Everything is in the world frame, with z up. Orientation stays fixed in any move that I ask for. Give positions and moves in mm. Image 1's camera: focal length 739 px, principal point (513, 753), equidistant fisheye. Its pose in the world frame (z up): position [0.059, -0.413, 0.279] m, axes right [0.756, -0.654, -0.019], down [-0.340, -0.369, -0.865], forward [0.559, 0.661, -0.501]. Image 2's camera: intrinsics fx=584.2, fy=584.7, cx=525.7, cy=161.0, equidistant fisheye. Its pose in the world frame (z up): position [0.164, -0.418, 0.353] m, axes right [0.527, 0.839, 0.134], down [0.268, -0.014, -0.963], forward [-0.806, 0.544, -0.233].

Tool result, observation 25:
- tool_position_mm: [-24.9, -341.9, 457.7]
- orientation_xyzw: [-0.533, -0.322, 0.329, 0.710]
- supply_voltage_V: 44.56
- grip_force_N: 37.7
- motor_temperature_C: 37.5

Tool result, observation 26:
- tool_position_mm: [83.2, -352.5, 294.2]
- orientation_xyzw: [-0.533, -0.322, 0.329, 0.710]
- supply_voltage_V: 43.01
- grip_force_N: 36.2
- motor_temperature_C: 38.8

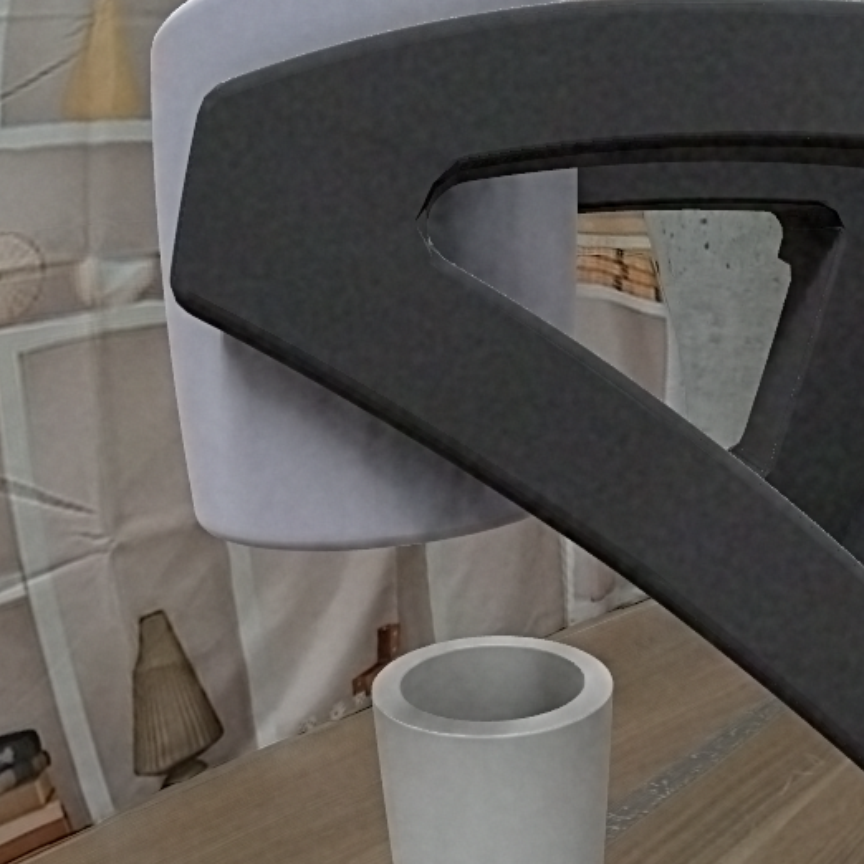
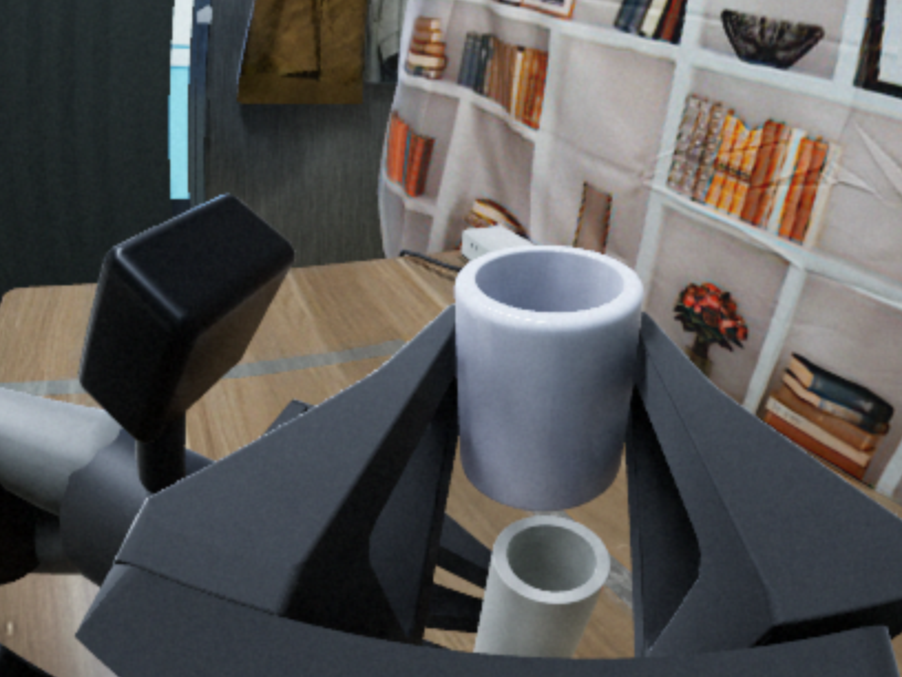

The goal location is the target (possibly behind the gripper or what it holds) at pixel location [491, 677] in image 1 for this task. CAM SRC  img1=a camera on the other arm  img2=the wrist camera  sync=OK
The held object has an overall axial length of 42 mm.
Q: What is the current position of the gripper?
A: [83.2, -352.5, 294.2]
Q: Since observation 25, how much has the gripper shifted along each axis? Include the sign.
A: [108.1, -10.6, -163.5]
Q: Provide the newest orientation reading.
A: [-0.533, -0.322, 0.329, 0.710]
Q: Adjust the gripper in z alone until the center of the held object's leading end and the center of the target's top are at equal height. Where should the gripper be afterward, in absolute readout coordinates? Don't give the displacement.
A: [83.2, -352.5, 272.3]
